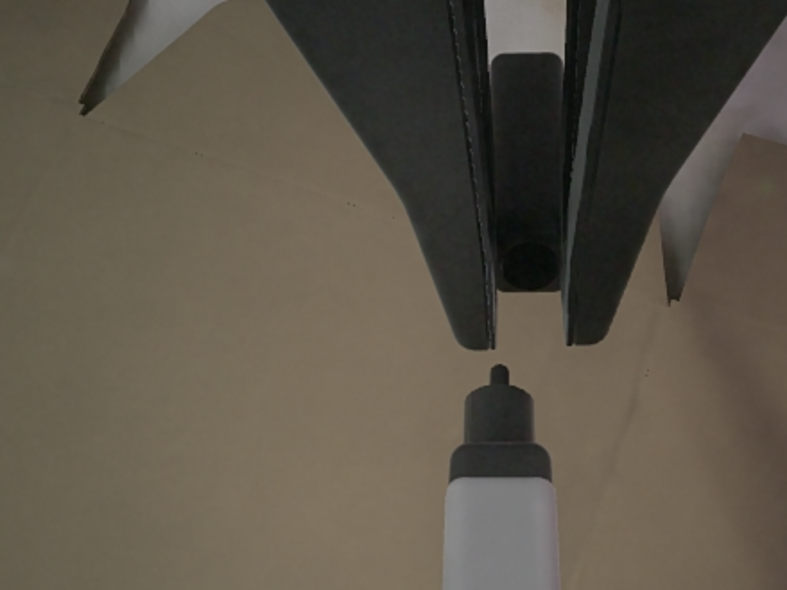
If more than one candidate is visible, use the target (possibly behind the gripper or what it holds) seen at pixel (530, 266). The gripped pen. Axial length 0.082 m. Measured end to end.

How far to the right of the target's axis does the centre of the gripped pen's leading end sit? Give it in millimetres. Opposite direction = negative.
-4.6

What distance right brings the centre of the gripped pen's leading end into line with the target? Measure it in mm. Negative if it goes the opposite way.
4.6

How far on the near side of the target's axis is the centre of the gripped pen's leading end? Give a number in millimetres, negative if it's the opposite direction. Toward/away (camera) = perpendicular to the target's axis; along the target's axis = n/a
3.7

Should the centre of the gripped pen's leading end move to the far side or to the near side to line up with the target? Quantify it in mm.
3.7 mm to the far side

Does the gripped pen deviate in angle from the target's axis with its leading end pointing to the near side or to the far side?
far side

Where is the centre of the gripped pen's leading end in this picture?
[499, 366]

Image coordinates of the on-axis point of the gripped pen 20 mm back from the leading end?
[500, 489]

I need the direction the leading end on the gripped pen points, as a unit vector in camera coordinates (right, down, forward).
[-0.01, -0.77, 0.64]

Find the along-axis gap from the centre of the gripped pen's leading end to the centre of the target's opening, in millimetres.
20.2

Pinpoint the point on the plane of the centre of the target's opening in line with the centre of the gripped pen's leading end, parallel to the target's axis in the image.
[499, 251]
